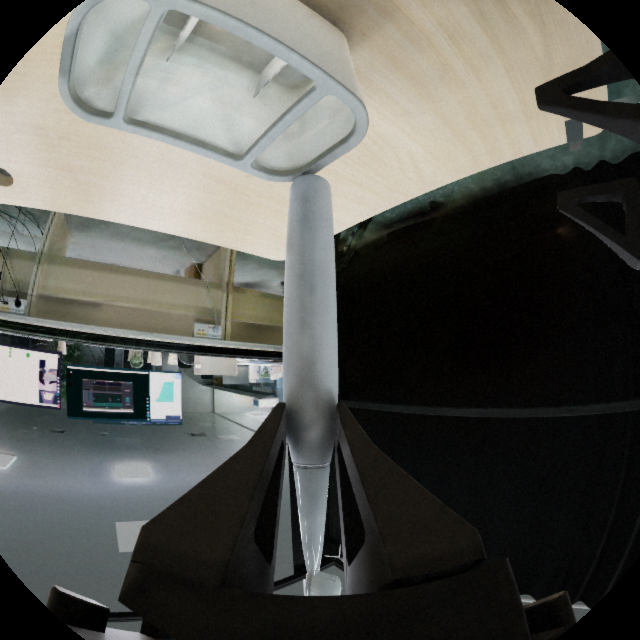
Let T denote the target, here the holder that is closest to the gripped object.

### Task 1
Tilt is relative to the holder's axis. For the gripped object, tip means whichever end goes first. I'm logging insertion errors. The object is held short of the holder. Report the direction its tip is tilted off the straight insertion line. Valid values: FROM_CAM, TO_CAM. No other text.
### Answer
FROM_CAM

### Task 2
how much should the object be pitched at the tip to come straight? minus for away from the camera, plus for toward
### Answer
+7°

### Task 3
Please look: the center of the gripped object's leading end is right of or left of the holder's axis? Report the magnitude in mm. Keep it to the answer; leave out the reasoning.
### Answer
right, 4 mm

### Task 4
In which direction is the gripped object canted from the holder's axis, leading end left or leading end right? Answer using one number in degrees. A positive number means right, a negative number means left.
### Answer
0

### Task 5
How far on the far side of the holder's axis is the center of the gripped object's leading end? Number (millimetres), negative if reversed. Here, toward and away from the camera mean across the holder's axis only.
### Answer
31

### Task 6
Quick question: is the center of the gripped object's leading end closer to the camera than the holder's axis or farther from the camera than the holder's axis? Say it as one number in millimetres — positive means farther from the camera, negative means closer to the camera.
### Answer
31
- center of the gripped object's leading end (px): (310, 187)
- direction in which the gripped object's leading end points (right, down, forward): [-0.01, -0.95, 0.31]
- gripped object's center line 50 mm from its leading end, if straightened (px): (309, 263)
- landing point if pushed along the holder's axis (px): (310, 181)
